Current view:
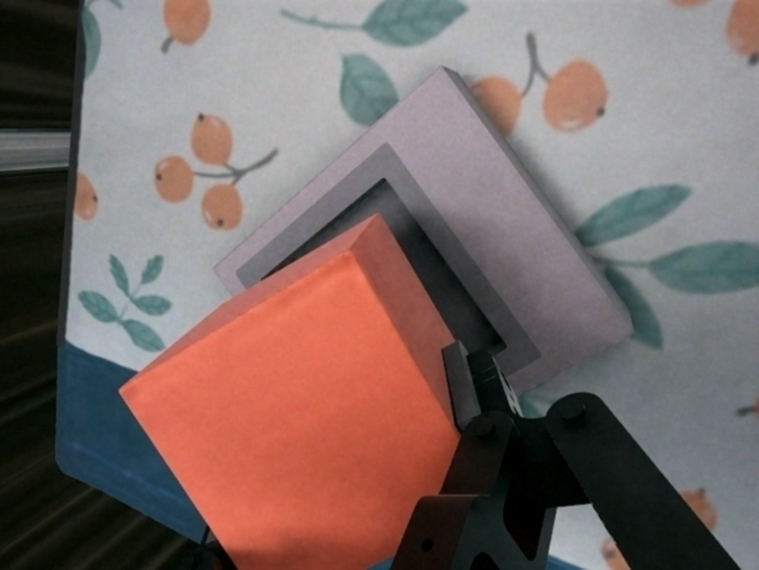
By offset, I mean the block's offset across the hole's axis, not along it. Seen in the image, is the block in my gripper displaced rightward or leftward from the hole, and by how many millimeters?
Leftward, 1 mm

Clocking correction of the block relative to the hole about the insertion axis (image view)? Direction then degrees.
CCW 8 deg

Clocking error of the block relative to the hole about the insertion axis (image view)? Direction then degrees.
CW 8 deg

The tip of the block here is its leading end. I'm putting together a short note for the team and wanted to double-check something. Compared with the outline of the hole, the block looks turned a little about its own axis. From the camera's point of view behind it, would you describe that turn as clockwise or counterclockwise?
Clockwise

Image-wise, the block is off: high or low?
Low

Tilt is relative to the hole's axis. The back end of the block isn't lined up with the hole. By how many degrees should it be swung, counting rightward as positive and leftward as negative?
-14°

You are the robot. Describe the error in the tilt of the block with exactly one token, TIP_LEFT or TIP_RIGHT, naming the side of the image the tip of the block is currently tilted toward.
TIP_LEFT

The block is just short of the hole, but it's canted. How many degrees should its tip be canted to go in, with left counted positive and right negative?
-14°
